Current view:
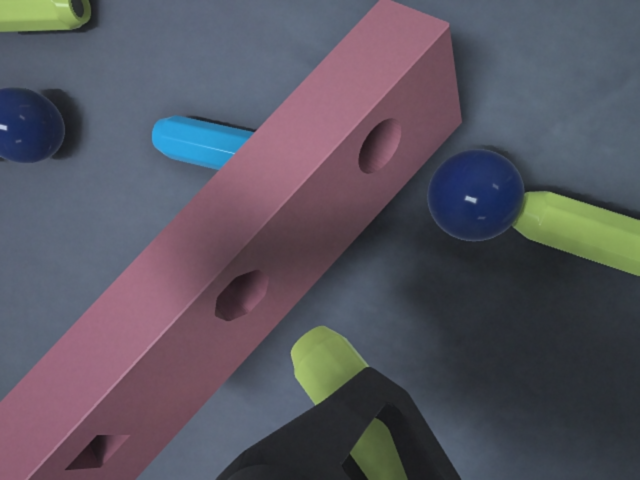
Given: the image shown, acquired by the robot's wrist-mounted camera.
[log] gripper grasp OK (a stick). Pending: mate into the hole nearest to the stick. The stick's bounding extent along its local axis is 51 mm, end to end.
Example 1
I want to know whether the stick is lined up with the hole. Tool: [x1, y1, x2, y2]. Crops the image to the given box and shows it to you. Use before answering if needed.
[170, 170, 480, 480]
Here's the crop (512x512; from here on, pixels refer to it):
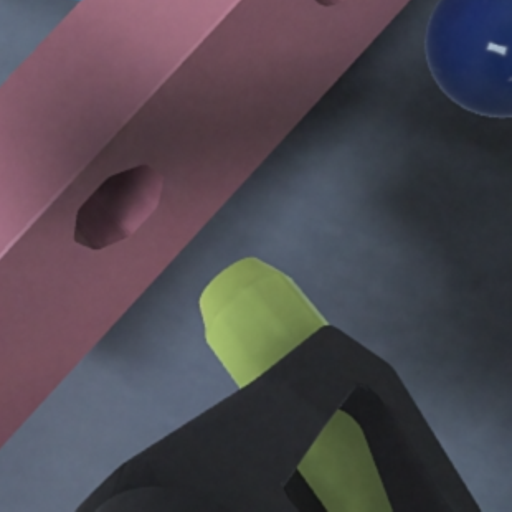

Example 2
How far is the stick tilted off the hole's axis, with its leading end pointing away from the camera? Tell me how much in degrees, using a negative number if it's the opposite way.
-3

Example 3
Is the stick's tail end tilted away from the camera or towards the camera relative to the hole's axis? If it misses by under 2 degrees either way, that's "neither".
Away

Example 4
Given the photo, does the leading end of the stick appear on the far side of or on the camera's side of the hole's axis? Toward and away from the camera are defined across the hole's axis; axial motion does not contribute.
Far side

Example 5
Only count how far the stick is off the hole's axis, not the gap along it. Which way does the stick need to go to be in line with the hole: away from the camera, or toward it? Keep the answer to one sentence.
It needs to go toward the camera.
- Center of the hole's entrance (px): [120, 208]
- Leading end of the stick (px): [228, 281]
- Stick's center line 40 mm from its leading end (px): [372, 468]
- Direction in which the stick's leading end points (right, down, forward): [-0.59, -0.64, 0.49]
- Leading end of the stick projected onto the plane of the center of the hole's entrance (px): [165, 214]
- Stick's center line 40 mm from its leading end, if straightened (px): [387, 451]
